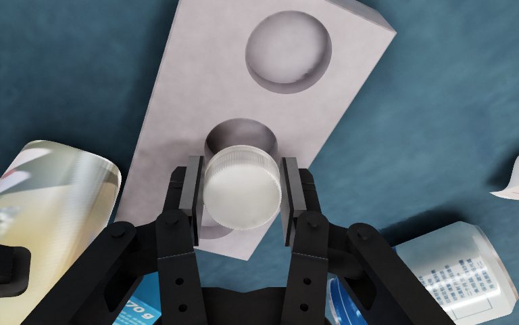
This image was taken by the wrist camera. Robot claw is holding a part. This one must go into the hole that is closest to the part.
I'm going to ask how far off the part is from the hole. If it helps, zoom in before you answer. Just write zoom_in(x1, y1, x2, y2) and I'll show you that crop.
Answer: zoom_in(180, 100, 310, 230)
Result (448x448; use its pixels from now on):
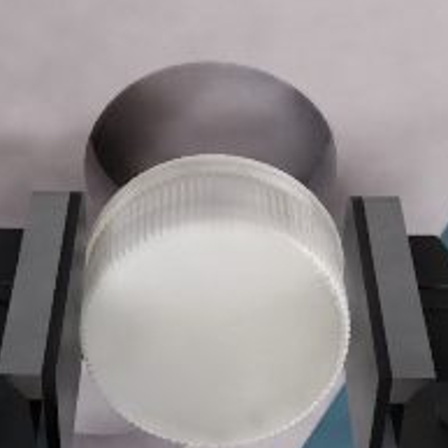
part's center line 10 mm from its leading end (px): (215, 309)
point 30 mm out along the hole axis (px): (212, 307)
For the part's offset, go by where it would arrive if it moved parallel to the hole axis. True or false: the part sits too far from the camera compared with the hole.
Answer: True
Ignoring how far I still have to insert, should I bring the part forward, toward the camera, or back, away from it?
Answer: I should bring it forward.
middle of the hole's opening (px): (211, 169)
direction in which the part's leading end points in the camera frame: [-0.05, -0.46, 0.89]
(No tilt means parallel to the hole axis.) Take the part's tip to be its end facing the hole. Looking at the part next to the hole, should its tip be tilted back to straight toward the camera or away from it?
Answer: Its tip should be tilted back toward the camera.
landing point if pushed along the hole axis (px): (213, 200)
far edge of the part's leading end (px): (215, 380)
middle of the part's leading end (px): (214, 272)
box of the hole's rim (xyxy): [84, 62, 336, 265]
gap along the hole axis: 16.5 mm
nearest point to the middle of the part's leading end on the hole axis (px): (211, 241)
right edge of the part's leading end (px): (343, 270)
